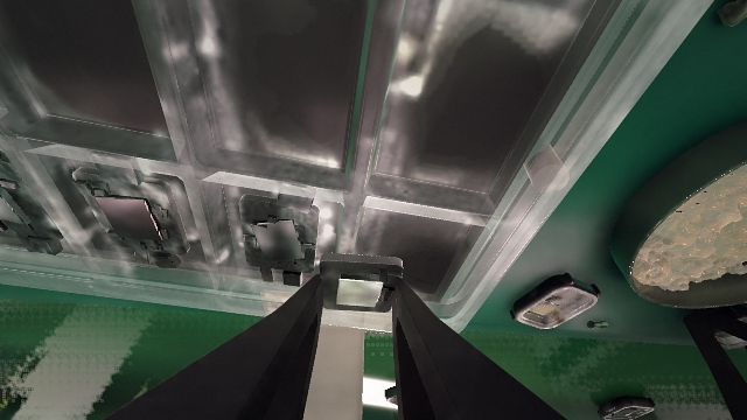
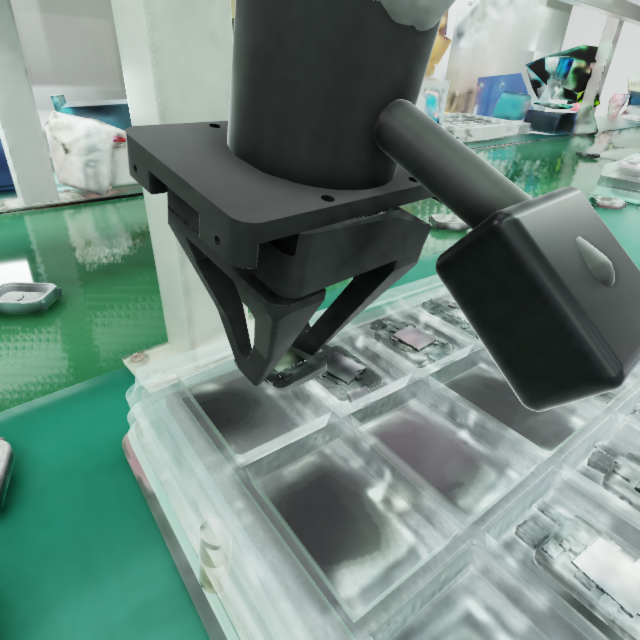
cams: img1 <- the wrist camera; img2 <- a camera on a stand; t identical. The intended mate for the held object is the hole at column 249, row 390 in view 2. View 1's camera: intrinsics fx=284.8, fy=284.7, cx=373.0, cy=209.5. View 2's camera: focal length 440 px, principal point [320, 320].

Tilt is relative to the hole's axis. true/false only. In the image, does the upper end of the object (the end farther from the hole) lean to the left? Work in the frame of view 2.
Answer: true
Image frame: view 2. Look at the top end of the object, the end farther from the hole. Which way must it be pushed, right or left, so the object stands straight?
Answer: Right
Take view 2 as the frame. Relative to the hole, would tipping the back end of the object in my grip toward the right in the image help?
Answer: Yes
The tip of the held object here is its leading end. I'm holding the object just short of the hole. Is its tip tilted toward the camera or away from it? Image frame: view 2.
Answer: Toward the camera.
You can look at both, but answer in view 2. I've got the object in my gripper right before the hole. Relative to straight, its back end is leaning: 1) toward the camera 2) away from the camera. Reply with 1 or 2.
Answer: 2
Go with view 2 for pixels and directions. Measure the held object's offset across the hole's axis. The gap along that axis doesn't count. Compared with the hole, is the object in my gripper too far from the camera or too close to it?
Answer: It's too far from the camera.
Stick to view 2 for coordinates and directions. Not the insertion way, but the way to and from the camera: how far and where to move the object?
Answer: 11.1 mm closer to the camera
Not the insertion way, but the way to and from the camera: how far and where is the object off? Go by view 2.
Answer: 11.1 mm too far from the camera
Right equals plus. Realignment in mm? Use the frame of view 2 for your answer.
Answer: -14.6 mm
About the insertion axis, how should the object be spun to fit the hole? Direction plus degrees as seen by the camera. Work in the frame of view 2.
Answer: CW 6°
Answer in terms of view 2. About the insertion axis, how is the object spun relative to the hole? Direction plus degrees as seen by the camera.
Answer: CCW 6°
